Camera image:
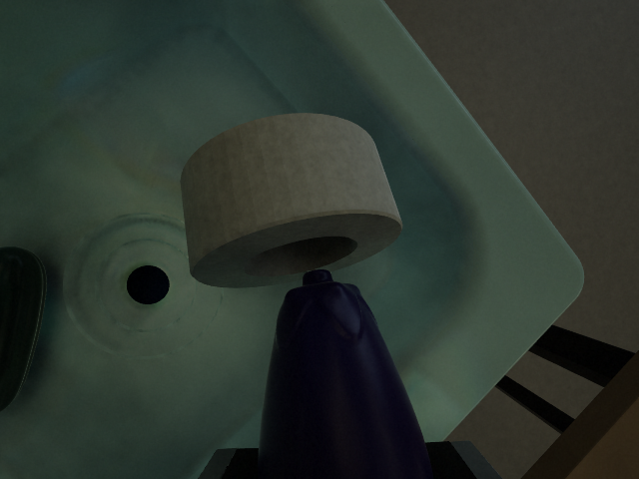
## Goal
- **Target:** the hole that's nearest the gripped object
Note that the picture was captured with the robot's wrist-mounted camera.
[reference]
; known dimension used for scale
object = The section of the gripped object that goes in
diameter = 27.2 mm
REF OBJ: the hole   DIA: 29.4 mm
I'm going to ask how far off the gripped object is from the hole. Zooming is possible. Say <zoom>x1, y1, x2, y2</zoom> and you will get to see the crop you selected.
<zoom>130, 89, 520, 479</zoom>
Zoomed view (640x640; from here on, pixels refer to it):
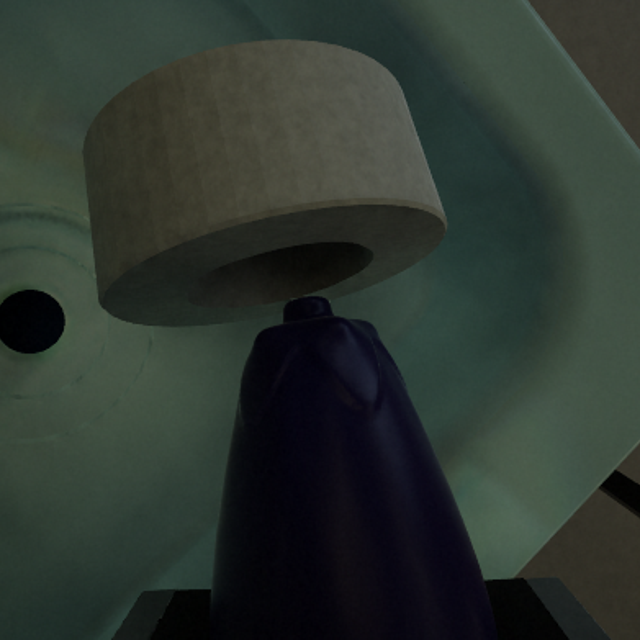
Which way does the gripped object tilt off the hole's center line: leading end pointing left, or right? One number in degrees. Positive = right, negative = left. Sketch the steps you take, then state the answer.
Leading end at [305, 297]
30 mm back along its center line: [336, 513]
If it were straight, that would be at [356, 511]
The difference has a component of 20.3 px left
At about 7.43 px/mm, that's 20.3 / 7.43 = 2.7 mm
Its tail end leans asin(2.7 / 30) = 5° that way, so its leading end points right
Answer: 5
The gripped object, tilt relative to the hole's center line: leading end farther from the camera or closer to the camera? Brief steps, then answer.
If it were straight, the gripped object would be seen about 77° from end-on
It's seen about 80° from end-on
Its tail end leans 80 - 77 = 3° farther from the camera, so its leading end points closer to the camera
Answer: closer
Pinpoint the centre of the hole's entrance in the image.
[281, 279]
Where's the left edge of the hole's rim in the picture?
[187, 301]
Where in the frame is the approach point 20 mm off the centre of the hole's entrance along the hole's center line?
[311, 411]
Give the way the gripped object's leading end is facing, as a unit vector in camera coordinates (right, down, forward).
[-0.14, -0.95, 0.27]
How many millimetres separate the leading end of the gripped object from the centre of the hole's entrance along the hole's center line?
3.8 mm
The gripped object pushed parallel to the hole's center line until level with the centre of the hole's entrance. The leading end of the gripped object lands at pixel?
[299, 274]
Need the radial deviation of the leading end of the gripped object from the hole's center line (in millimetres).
2.9 mm
